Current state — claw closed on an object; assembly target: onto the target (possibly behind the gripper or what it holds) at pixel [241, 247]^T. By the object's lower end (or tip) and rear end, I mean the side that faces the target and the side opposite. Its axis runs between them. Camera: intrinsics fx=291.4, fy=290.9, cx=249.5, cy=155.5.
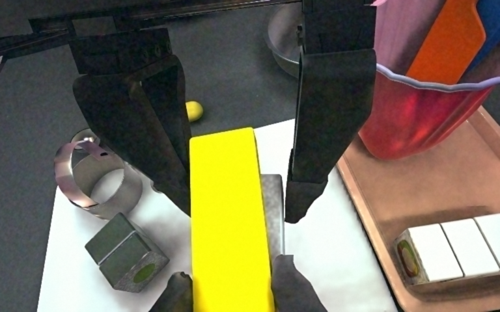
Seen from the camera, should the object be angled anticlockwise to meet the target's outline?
No
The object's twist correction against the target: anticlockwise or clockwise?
The twist correction is clockwise.
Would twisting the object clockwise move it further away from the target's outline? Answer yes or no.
No
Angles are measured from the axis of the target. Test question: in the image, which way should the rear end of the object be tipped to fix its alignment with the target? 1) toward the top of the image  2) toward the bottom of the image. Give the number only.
1
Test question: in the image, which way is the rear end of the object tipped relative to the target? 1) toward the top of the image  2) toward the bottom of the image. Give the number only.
2
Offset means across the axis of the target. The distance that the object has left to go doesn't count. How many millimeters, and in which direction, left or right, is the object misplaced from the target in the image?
0.9 mm, right
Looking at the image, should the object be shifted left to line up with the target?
Yes
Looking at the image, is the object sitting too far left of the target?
No
